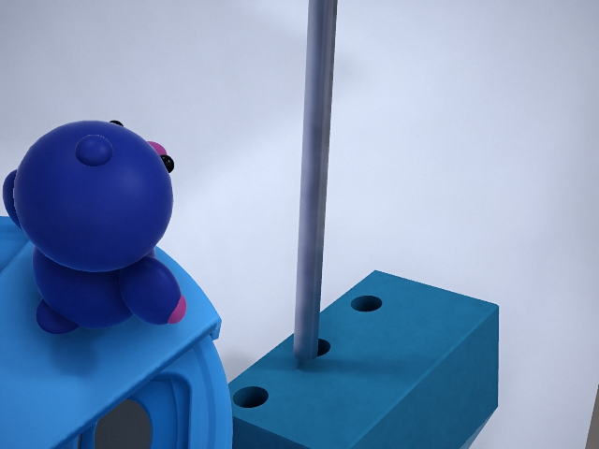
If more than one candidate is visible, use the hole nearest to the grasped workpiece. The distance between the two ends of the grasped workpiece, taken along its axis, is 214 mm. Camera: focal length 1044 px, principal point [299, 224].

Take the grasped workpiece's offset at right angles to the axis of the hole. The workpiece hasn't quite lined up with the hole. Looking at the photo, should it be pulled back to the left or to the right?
It should be pulled back to the right.

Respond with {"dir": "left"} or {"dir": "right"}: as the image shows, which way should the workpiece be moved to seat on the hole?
{"dir": "right"}

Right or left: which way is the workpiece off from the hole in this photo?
It's off to the left.

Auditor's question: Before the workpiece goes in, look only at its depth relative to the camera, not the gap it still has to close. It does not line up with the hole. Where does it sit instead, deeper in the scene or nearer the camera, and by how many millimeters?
Nearer the camera, 8 mm

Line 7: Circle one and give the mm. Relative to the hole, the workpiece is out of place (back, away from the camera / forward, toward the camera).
Forward, toward the camera, 8 mm

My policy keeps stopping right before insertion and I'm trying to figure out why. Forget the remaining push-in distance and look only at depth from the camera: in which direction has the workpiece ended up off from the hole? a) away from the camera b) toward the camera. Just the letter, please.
b

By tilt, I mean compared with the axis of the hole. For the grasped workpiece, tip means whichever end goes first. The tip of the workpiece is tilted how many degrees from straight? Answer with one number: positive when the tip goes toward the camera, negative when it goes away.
-2.7°

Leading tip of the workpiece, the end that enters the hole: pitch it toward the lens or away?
Toward the lens

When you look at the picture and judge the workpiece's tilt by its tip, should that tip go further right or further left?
The tip should go further right.
